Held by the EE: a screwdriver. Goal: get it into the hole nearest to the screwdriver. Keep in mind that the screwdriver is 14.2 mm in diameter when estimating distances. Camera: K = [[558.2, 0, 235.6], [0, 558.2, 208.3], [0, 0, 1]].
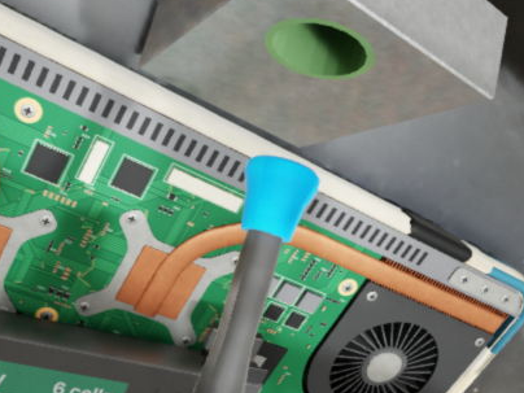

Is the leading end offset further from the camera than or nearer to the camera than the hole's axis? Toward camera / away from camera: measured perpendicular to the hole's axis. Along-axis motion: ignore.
further
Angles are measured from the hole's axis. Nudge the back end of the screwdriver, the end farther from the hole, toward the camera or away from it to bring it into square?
Toward the camera
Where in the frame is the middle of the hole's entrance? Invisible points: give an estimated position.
(318, 51)
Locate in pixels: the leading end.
(284, 167)
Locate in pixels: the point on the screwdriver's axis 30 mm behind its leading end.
(240, 321)
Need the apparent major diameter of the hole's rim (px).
96 px
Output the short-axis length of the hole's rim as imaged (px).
50 px
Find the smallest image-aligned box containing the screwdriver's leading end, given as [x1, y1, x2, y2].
[249, 152, 321, 180]
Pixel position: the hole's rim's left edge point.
(272, 40)
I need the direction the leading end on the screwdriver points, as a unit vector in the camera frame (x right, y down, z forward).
[0.29, -0.94, 0.17]
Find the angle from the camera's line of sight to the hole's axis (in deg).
60 degrees
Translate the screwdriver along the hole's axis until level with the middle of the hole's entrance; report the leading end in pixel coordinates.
(312, 56)
